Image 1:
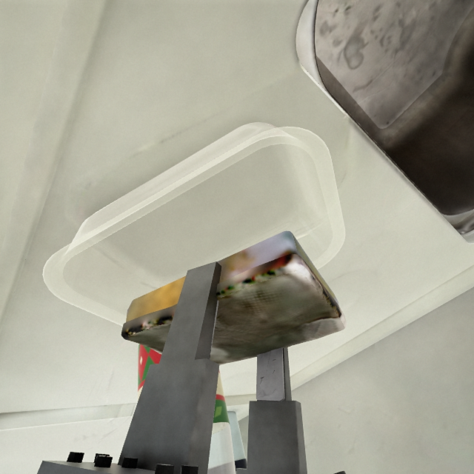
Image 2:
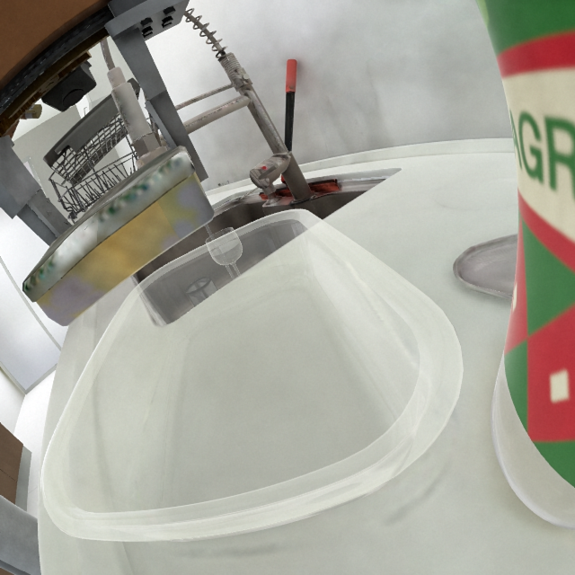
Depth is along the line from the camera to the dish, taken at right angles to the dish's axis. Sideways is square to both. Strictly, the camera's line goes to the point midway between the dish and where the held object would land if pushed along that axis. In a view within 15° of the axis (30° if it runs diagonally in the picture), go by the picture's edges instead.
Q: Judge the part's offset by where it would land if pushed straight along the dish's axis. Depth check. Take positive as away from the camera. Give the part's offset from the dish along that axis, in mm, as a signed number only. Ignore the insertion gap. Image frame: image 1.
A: -15

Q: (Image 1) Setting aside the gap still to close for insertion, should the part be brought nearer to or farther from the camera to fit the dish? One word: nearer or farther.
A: farther

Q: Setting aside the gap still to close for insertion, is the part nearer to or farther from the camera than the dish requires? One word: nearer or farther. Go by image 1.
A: nearer

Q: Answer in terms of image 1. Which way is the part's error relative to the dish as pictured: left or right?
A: Right

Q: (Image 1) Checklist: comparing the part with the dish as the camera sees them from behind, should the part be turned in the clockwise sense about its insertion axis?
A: Yes

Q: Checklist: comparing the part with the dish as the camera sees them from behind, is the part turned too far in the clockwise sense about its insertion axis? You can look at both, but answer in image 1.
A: No

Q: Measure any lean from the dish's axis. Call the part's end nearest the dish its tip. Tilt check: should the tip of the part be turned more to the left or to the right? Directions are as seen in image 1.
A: left

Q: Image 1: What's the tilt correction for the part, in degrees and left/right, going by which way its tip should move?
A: 11° left

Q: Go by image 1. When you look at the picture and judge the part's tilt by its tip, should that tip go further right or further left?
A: The tip should go further left.
